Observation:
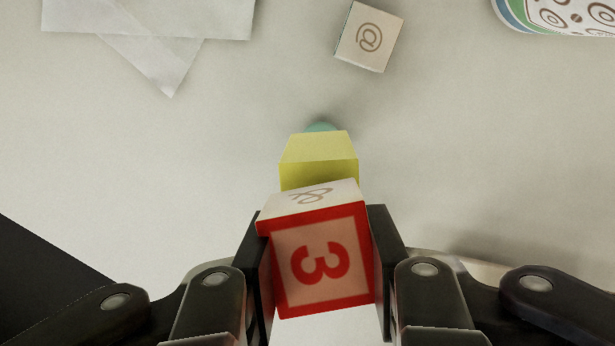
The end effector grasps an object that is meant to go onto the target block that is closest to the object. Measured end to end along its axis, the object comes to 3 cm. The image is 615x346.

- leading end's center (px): [320, 225]
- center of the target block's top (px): [320, 199]
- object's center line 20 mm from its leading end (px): [320, 248]
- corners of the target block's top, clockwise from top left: [277, 163], [359, 158], [361, 233], [284, 237]
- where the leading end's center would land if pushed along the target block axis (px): [320, 219]

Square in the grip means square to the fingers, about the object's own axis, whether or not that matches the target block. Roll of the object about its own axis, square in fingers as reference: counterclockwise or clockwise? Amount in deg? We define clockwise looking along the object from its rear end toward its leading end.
8° counterclockwise

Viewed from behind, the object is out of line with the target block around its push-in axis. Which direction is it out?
Counterclockwise

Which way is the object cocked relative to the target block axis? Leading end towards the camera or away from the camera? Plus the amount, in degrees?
5° away

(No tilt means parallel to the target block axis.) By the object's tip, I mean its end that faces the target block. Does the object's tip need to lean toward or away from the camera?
It needs to lean toward the camera.

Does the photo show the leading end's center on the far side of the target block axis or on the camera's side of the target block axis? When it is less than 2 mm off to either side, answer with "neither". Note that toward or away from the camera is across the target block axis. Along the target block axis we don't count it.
far side

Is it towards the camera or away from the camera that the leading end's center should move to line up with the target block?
towards
